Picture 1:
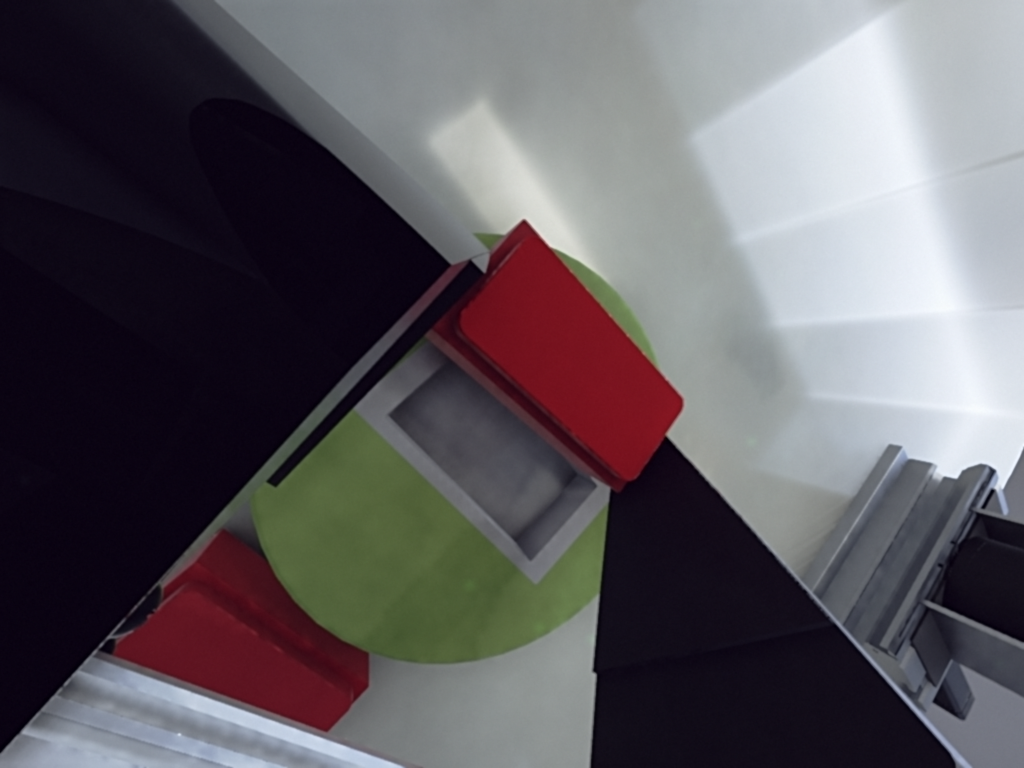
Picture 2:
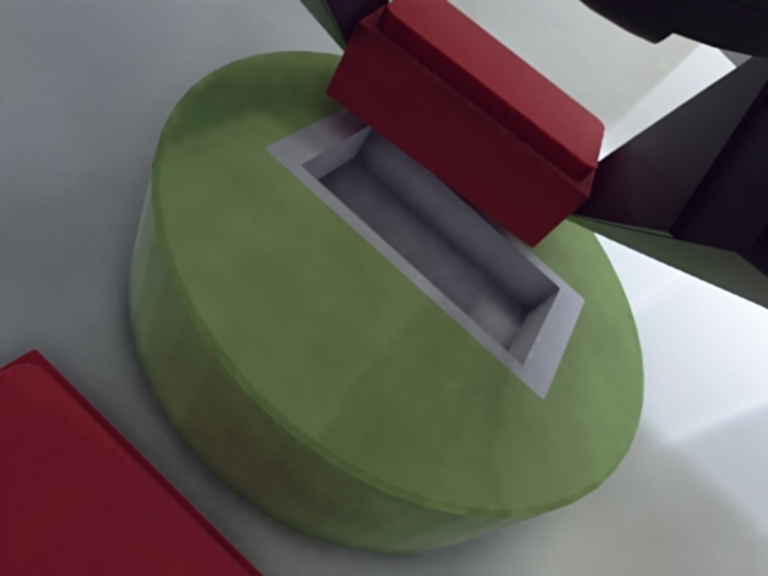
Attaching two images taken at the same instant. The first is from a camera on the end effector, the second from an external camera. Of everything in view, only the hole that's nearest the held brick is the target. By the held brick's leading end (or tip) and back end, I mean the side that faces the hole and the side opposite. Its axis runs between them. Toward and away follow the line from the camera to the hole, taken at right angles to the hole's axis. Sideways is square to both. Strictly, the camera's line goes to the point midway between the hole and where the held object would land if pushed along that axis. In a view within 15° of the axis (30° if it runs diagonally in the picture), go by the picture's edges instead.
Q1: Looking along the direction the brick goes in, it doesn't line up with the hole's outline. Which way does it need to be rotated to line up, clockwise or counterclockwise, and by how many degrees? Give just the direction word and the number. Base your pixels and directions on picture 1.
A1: clockwise 8
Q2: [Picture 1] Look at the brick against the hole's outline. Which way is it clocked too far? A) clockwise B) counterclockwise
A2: B
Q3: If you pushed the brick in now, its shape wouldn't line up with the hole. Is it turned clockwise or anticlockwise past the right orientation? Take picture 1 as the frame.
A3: It's turned anticlockwise past it.
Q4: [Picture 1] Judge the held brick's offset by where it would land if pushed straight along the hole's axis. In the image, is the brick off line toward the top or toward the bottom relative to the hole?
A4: Toward the top
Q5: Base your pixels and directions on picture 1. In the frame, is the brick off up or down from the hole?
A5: up
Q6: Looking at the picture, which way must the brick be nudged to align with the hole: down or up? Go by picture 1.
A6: Down
